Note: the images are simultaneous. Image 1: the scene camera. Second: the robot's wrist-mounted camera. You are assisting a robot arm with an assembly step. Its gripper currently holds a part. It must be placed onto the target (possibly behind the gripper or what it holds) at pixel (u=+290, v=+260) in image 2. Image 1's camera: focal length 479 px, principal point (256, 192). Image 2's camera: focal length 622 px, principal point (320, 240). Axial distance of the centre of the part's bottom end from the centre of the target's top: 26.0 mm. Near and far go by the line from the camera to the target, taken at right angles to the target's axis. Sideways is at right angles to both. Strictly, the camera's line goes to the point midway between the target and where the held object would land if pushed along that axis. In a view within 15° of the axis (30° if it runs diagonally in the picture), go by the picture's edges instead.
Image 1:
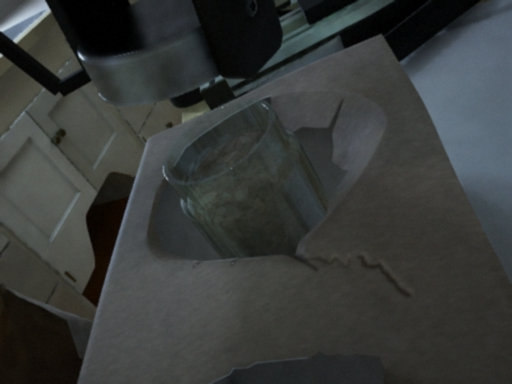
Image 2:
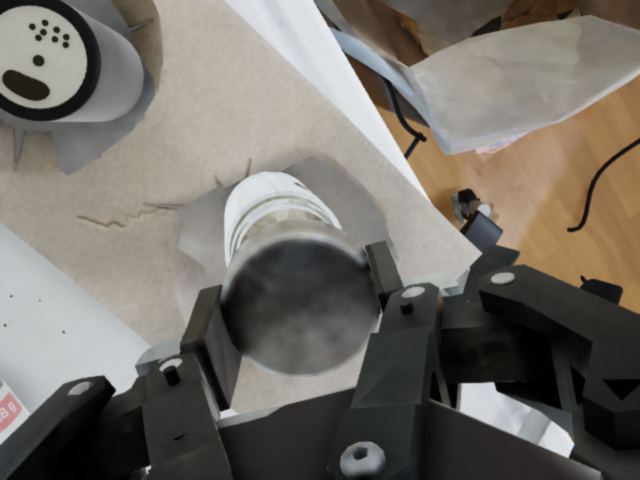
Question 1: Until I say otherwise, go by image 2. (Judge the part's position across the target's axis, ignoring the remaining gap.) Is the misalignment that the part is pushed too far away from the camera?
Yes
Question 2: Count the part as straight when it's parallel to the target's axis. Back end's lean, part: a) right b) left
b
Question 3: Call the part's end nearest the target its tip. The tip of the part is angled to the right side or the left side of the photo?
It is angled to the right side.
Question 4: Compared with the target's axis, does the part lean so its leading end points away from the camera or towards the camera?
towards
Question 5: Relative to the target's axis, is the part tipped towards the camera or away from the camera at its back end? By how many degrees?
away, 4.5 degrees
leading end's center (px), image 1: (175, 61)
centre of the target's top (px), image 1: (216, 138)
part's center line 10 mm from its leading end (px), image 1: (160, 26)
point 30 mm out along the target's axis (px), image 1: (160, 55)
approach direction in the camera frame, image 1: [0.45, 0.68, 0.58]
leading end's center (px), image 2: (300, 290)
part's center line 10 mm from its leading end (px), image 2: (300, 304)
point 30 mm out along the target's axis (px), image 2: (300, 284)
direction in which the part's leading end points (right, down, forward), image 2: [-0.04, -0.33, 0.94]
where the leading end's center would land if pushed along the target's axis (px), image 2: (291, 268)
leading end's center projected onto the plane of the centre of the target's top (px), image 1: (222, 132)
